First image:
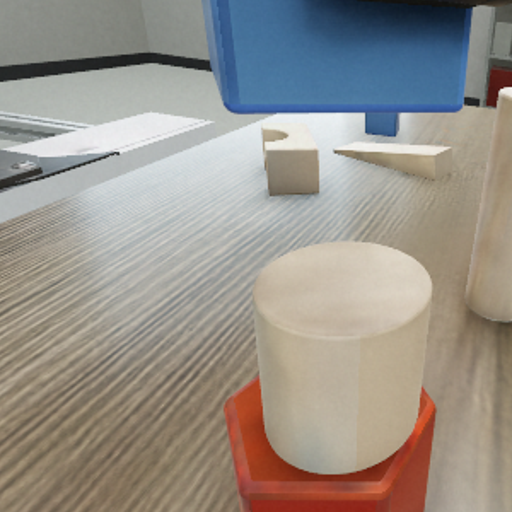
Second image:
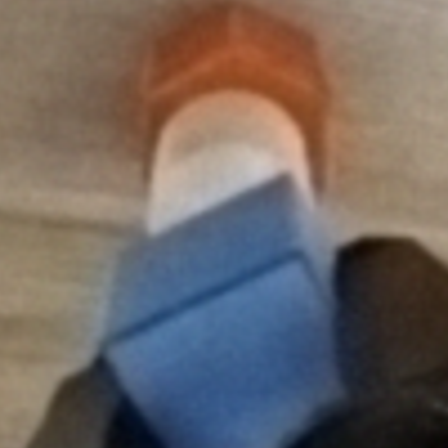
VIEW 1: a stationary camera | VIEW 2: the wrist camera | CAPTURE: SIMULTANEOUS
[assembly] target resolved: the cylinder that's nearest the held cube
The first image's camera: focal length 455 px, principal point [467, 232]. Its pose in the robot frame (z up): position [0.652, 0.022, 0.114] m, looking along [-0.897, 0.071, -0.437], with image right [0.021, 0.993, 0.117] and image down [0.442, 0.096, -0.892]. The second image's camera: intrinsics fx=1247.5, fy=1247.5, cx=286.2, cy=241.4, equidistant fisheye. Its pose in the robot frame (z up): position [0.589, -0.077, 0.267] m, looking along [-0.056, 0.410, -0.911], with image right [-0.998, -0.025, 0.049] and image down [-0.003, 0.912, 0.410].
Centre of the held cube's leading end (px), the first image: [329, 90]
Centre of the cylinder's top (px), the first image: [346, 280]
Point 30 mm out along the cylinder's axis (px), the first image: [346, 96]
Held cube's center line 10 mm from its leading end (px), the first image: [326, 12]
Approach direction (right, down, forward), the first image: [-0.12, 0.89, 0.44]
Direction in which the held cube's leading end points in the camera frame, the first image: [-0.10, 0.89, 0.44]
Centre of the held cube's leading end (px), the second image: [243, 287]
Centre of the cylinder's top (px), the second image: [231, 224]
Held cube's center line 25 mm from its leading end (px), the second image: [246, 370]
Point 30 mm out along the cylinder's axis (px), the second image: [232, 304]
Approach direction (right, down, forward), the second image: [-0.05, -0.41, 0.91]
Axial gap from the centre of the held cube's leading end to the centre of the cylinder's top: 30.3 mm
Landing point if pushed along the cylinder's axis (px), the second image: [239, 209]
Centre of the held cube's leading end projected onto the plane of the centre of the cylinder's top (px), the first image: [331, 273]

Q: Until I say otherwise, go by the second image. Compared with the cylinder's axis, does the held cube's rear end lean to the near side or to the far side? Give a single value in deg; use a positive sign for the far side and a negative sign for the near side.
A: -1

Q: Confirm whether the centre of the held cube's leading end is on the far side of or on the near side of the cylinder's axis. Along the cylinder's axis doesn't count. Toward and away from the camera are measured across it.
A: Near side

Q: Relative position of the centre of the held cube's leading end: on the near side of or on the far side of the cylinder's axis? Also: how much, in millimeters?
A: Near side, 2.8 mm

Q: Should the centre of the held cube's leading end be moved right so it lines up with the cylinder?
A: No

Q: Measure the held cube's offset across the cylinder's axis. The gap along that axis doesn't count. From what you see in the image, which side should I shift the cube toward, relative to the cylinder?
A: The left

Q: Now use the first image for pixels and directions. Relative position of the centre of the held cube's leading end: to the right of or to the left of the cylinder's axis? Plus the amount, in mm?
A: Left, 2.4 mm

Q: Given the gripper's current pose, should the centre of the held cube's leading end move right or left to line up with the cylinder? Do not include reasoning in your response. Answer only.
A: Right
